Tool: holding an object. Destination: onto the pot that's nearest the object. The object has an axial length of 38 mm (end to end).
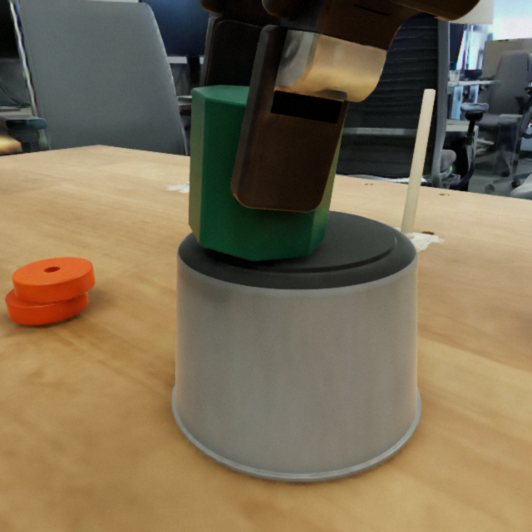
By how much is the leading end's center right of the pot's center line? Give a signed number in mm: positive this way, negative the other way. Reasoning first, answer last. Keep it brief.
Leading end at [256, 231], pot at [295, 232]
Gap along the axis ≈ 3.8 mm
Pushed straight on, it lands at [256, 244]
Its miss has a component of 38.9 px left
Scale that way ≈ 3.28 px/mm
Offset = 38.9 / 3.28 = 11.9 mm
Answer: -11.9
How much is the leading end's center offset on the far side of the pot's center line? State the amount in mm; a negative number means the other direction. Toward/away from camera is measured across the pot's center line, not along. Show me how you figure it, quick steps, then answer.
Leading end at [256, 231], pot at [295, 232]
Gap along the axis ≈ 3.8 mm
Pushed straight on, it lands at [256, 244]
Its miss has a component of 10.9 px towards the camera
Scale that way ≈ 1.0 px/mm
Offset = 10.9 / 1.0 = 10.9 mm
Answer: -10.9
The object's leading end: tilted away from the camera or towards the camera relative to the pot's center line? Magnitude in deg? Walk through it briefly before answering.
Leading end at [256, 231]
10 mm back along its center line: [259, 199]
If it were straight, that would be at [255, 198]
The difference has a component of 0.8 px towards the camera
At about 0.82 px/mm, that's 0.8 / 0.82 = 1.0 mm
Its top leans asin(1.0 / 10) = 6° that way, so its leading end points away from the camera
Answer: away, 6°
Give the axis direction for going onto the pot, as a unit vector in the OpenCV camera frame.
[0.02, 0.93, 0.36]
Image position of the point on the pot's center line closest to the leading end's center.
[295, 221]
